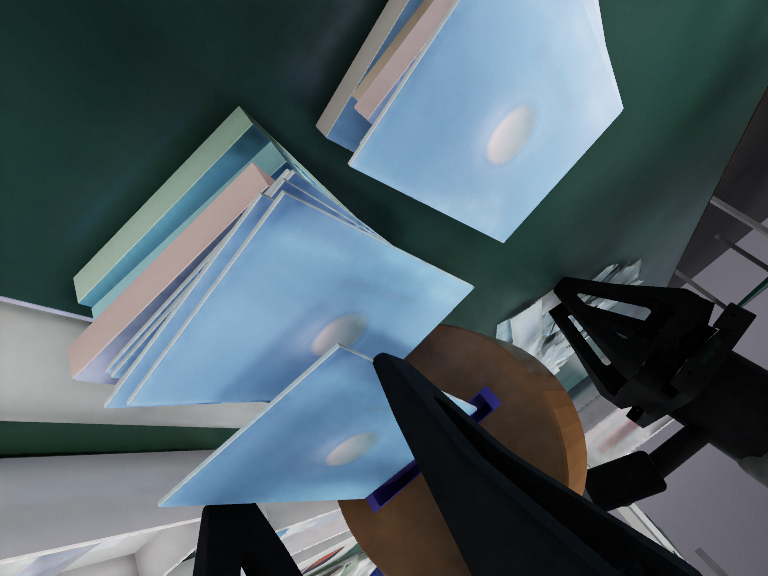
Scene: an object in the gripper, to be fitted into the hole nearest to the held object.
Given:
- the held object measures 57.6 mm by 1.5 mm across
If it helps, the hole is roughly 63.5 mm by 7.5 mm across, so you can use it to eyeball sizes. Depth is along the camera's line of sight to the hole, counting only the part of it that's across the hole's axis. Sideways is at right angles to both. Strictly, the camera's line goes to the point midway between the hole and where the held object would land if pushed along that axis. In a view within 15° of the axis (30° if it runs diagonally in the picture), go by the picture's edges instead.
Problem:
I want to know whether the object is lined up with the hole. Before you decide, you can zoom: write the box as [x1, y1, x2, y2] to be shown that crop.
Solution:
[190, 186, 580, 576]
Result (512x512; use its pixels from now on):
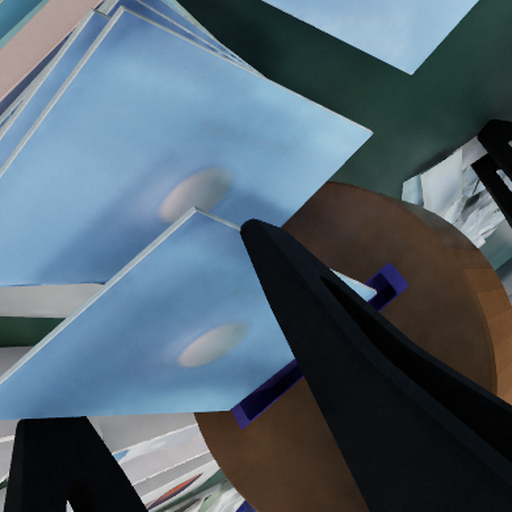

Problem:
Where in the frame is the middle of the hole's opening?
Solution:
(312, 349)

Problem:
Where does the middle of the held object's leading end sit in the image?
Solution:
(299, 351)

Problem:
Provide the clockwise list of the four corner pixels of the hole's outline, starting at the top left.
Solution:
(237, 399), (380, 271), (397, 293), (249, 421)

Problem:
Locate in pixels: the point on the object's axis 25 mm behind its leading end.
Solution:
(256, 345)

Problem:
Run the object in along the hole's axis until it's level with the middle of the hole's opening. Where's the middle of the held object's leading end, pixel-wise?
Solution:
(310, 348)

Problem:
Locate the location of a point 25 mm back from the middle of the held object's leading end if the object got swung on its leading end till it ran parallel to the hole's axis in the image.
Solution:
(253, 364)

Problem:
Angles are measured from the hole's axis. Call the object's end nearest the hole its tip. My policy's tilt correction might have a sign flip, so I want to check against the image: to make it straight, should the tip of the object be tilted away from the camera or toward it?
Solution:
The tip should be tilted toward the camera.

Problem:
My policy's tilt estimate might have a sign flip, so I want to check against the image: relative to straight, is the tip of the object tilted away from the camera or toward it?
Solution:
The tip is tilted away from the camera.

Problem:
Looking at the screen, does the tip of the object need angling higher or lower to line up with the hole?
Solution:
Higher

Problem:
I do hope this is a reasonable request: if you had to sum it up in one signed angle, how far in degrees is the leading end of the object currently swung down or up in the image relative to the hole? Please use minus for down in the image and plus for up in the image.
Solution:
-9°

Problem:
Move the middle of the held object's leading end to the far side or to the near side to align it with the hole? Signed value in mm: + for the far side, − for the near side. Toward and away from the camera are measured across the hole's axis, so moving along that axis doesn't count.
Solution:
-0.6
